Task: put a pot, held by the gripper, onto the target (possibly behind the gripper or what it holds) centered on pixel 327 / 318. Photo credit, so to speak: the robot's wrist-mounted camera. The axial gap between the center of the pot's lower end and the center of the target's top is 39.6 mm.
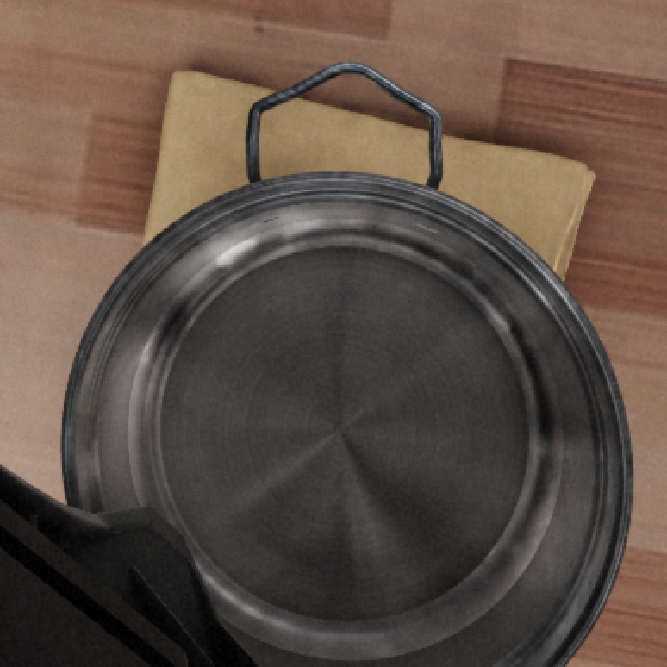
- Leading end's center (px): [339, 427]
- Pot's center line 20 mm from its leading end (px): [338, 440]
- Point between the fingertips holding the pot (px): [141, 536]
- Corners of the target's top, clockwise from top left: [180, 63], [589, 165], [481, 579], [77, 467]
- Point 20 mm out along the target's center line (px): [328, 326]
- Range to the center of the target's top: 22.8 cm
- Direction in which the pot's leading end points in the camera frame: [0.10, 0.10, 0.99]
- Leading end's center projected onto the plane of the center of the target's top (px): [335, 392]
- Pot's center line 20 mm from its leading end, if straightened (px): [342, 451]
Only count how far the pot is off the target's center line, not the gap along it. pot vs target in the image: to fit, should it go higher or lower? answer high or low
high
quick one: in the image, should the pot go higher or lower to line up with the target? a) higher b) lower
a
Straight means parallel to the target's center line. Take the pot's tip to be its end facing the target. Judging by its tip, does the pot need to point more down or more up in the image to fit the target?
up
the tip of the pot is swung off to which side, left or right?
right
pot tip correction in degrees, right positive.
-2.6
